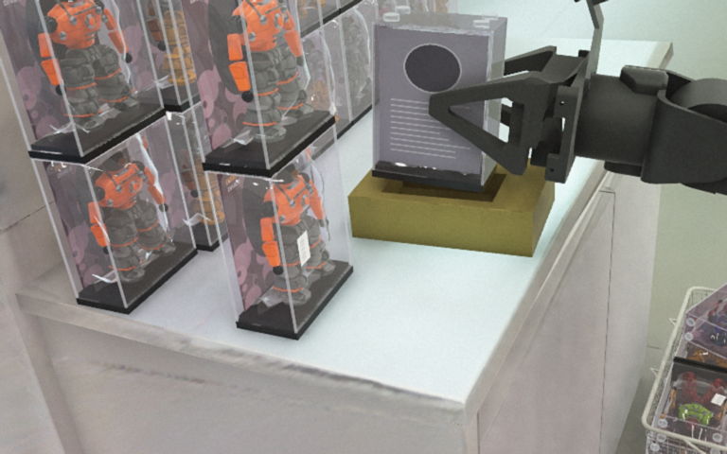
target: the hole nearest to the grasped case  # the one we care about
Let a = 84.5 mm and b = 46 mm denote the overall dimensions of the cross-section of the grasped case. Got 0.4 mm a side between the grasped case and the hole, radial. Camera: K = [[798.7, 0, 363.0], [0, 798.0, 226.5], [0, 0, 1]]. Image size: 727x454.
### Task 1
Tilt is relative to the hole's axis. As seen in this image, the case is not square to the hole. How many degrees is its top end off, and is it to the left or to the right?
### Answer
5 degrees, to the right
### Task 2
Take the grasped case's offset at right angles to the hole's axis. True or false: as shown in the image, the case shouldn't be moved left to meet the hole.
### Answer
True
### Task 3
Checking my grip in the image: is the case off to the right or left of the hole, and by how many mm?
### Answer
Left, 6.5 mm
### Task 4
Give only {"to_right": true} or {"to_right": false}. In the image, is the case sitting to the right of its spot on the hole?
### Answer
{"to_right": false}
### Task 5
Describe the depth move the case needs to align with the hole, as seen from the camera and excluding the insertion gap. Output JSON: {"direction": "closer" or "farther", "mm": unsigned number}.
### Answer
{"direction": "closer", "mm": 4.5}
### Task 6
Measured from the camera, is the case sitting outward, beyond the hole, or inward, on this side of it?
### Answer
Outward
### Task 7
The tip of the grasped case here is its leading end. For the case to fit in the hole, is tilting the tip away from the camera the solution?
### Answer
Yes
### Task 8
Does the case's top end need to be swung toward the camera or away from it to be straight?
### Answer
The top end needs to be swung toward the camera.
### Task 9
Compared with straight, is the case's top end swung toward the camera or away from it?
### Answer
The top end is swung away from the camera.
